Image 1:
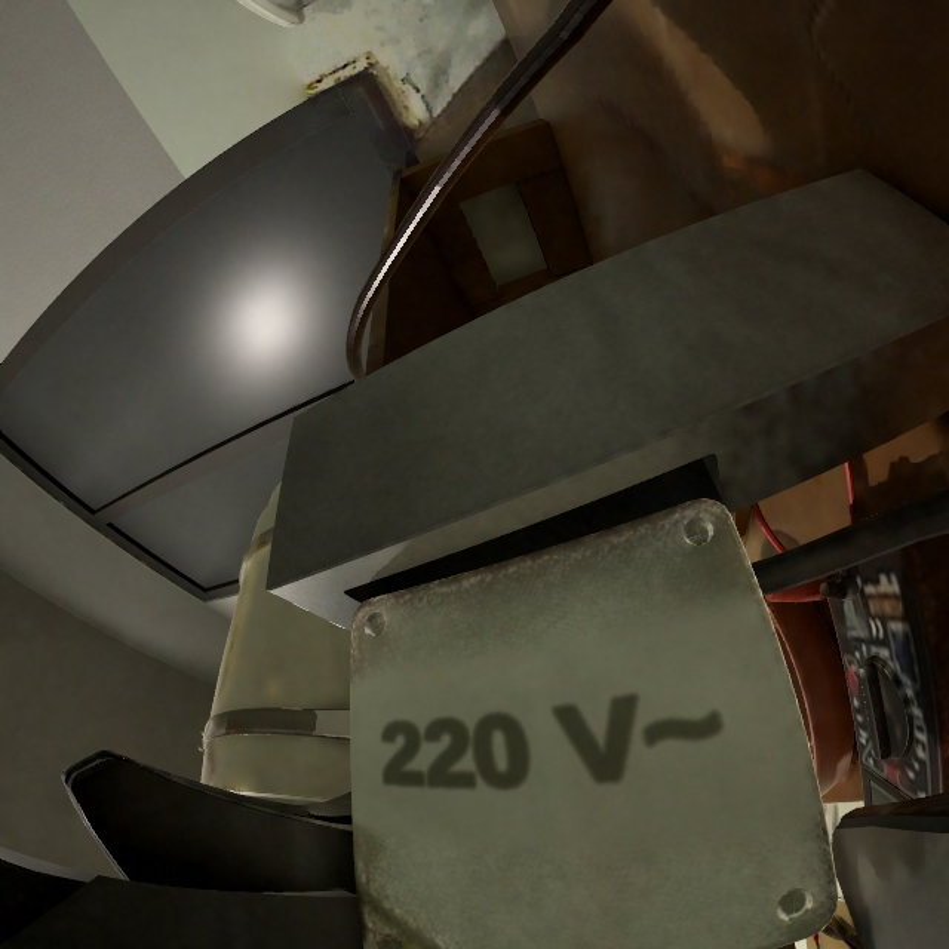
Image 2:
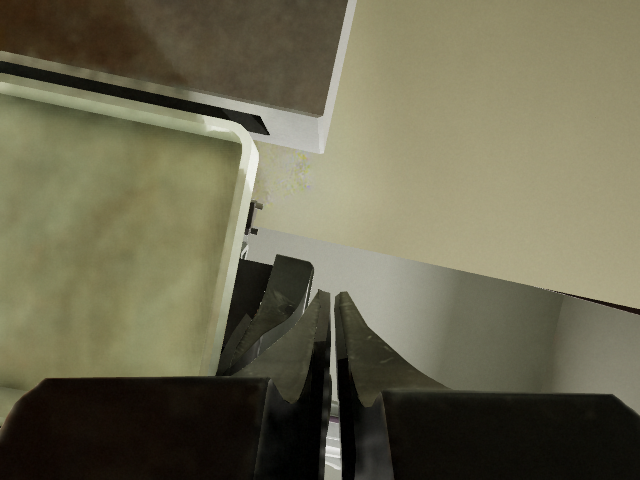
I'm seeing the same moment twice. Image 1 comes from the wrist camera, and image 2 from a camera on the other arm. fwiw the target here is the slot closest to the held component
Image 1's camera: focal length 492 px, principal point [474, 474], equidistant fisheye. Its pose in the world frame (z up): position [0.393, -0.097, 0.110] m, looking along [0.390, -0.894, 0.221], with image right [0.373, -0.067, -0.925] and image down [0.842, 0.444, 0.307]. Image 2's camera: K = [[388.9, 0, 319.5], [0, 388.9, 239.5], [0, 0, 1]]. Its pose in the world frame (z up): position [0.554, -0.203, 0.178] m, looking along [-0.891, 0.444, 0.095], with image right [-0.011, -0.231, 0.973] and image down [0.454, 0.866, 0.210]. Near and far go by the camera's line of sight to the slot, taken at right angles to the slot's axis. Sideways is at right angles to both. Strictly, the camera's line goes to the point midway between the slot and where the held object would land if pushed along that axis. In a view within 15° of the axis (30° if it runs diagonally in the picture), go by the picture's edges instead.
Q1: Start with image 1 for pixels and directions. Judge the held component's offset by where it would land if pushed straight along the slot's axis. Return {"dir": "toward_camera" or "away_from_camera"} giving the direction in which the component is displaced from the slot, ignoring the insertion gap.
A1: {"dir": "away_from_camera"}
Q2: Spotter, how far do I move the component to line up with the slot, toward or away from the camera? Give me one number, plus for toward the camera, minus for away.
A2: +2.4 mm
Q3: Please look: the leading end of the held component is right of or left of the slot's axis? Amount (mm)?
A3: Right, 0.4 mm
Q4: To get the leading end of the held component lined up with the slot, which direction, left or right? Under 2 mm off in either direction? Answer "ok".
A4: ok
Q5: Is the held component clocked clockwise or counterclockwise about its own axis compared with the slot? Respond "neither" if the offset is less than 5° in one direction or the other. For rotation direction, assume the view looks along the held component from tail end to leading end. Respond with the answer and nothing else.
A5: neither
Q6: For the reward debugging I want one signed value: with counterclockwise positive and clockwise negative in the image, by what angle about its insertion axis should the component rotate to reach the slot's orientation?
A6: 3°
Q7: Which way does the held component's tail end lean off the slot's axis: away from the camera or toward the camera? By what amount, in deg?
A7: 0°
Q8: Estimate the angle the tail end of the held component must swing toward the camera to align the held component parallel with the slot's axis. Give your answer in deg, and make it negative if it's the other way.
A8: 0
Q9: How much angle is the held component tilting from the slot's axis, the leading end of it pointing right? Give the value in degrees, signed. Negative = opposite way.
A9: +1
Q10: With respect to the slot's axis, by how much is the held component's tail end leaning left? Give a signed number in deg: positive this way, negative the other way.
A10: +1
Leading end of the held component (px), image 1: [532, 569]
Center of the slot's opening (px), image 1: [526, 551]
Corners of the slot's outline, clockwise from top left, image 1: [340, 591], [716, 451], [721, 499], [387, 617]
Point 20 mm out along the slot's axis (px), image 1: [543, 643]
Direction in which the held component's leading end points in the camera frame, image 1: [-0.09, -0.78, 0.63]
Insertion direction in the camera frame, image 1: [-0.10, -0.77, 0.63]
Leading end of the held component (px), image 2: [100, 101]
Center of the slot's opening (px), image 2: [107, 93]
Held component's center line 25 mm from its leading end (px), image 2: [81, 200]
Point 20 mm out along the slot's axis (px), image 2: [90, 170]
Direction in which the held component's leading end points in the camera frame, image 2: [0.19, -0.98, -0.01]
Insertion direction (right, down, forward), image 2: [0.21, -0.98, -0.01]
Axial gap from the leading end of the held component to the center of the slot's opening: 2.9 mm
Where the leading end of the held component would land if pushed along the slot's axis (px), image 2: [102, 89]
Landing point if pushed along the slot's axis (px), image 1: [529, 556]
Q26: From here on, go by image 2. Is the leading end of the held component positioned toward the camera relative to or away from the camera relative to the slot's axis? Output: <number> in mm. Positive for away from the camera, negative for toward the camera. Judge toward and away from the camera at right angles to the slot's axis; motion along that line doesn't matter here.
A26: -2.2
